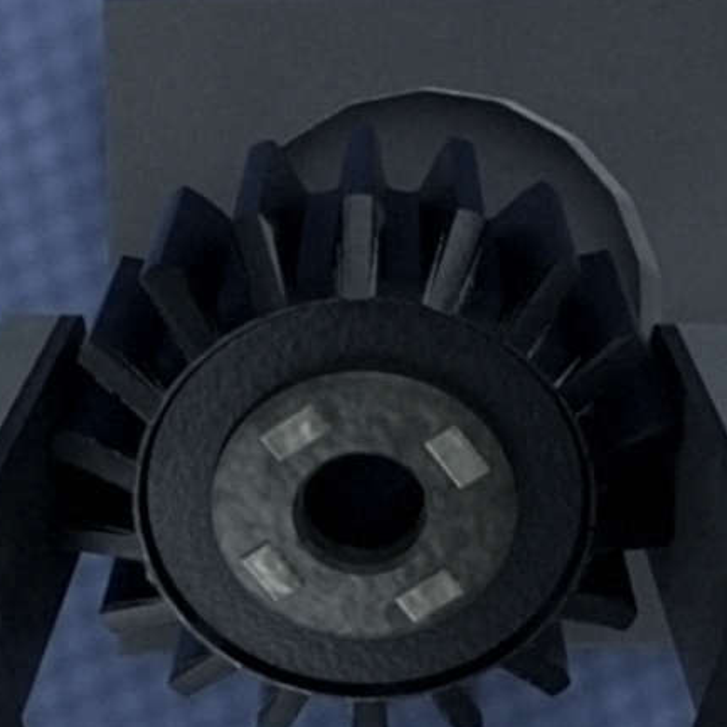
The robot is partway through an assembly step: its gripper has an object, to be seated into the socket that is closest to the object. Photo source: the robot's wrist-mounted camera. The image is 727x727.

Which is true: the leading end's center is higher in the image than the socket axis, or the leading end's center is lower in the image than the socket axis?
lower
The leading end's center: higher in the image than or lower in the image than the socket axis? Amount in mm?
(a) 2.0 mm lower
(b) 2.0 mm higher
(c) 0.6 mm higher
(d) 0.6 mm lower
a
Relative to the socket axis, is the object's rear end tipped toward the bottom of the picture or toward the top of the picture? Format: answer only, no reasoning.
down
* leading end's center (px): (366, 386)
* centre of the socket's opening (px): (433, 318)
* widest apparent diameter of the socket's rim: 461 px
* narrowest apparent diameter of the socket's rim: 451 px
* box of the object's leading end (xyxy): [92, 120, 644, 624]
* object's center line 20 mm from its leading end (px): (364, 497)
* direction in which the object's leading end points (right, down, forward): [0.03, -0.34, 0.94]
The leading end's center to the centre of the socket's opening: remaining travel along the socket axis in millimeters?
Unclear from nearly end-on: about 29 to 50 mm. A side view would help.
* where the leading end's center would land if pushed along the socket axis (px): (364, 335)
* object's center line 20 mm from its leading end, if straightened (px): (369, 425)
